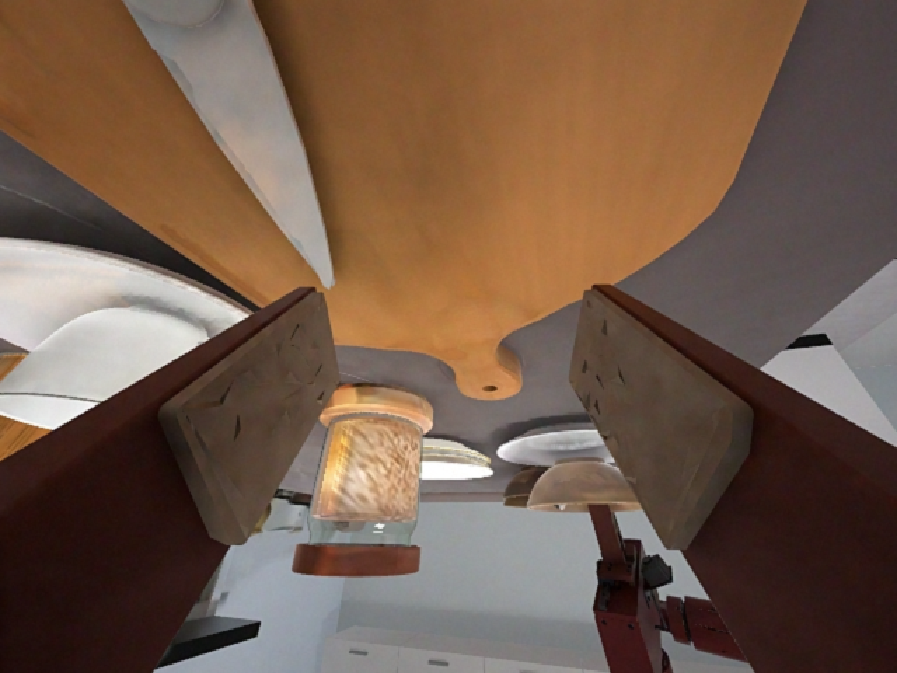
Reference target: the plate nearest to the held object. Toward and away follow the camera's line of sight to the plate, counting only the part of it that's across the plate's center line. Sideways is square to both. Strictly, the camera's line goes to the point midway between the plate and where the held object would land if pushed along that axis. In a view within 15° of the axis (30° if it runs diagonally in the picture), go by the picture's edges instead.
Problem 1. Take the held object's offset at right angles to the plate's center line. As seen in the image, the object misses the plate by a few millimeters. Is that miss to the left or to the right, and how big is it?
To the right, 5.1 mm
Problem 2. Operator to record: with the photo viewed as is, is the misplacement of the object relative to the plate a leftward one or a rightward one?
Rightward
